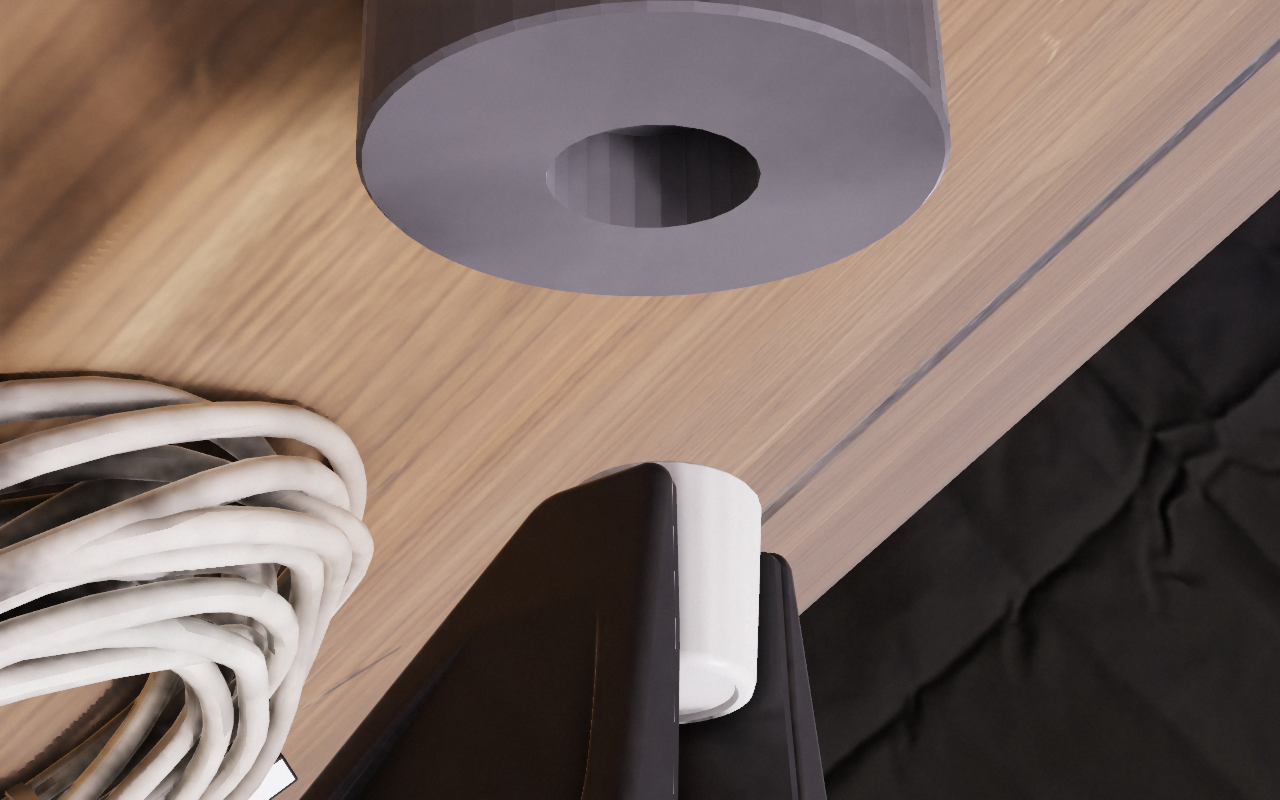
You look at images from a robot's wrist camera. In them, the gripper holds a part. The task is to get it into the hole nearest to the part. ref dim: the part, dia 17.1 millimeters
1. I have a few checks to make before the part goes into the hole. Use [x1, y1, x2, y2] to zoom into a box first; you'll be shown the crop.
[390, 50, 970, 630]
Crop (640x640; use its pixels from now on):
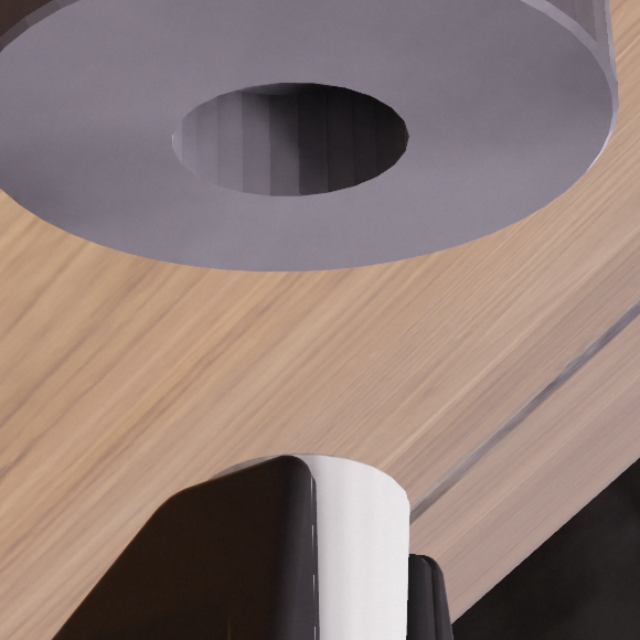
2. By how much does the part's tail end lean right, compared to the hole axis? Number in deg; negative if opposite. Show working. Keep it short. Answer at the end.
Leading end at (299, 504)
10 mm back along its center line: (301, 622)
If it were straight, that would be at (302, 631)
The difference has a component of 0.9 px left
At about 13.2 px/mm, that's 0.9 / 13.2 = 0.1 mm
Its tail end leans asin(0.1 / 10) = 1° that way, so its leading end points right
=> -1
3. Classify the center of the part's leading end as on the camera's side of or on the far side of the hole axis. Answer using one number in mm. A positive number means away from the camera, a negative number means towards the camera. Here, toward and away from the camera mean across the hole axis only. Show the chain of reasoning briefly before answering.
Leading end at (299, 504), hole at (290, 143)
Gap along the axis ≈ 31.0 mm
Pushed straight in, it lands at (291, 152)
Its miss has a component of 9.0 px away from the camera
Scale that way ≈ 5.65 px/mm
Offset = 9.0 / 5.65 = 1.6 mm
=> 1.6
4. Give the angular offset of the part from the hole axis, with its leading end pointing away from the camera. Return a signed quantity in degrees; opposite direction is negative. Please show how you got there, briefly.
If it were straight, the part would be seen about 74° from end-on
It's seen about 62° from end-on
Its tail end leans 74 - 62 = 12° towards the camera, so its leading end points away from the camera
=> 12
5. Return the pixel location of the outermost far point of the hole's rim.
(291, 196)
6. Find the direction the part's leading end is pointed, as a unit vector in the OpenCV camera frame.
[-0.01, -0.84, 0.54]
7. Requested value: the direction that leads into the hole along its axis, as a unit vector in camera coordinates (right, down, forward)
[-0.02, -0.94, 0.34]
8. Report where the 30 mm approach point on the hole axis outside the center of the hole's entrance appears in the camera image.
(298, 486)
